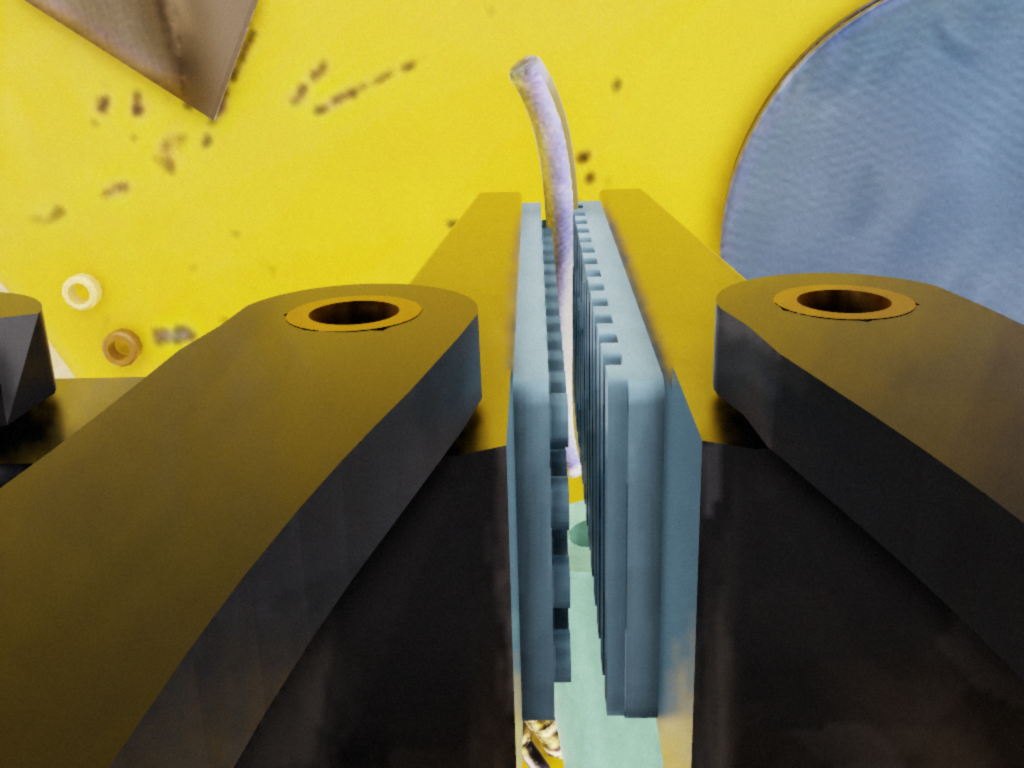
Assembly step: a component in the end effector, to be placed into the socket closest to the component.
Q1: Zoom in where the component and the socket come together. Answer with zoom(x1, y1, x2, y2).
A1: zoom(360, 270, 800, 710)
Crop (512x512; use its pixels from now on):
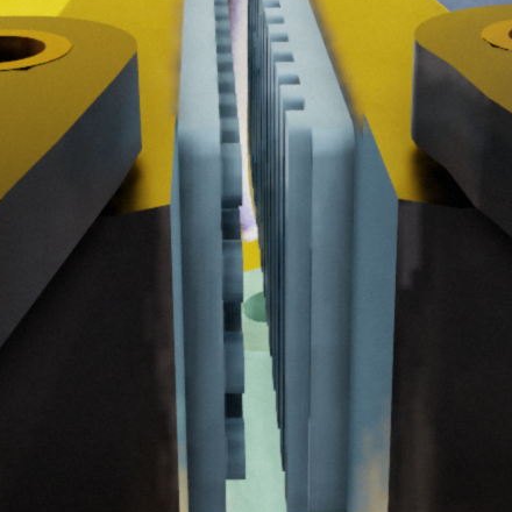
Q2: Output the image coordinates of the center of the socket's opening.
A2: (282, 304)
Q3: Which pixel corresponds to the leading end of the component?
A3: (248, 233)
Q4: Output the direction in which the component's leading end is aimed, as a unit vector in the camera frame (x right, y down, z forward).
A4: [0.08, 0.70, 0.71]
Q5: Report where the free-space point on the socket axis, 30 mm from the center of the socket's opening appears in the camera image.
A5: (243, 51)
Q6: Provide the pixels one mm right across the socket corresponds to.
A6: 8.8
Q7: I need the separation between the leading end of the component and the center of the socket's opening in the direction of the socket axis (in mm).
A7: 9.3
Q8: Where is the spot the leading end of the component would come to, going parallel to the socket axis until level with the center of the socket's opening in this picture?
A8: (259, 307)
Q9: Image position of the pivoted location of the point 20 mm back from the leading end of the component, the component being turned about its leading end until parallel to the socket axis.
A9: (220, 62)
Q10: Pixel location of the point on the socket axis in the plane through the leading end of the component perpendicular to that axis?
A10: (270, 230)
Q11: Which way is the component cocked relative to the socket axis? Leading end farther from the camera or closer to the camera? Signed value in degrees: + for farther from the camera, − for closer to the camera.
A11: 25.8
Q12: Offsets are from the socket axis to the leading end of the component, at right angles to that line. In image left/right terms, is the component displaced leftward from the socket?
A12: Yes
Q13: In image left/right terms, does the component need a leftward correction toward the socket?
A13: No
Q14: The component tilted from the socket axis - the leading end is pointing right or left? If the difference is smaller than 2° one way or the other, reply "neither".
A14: Left
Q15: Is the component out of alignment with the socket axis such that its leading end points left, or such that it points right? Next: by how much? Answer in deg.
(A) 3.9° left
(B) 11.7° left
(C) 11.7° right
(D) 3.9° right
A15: A
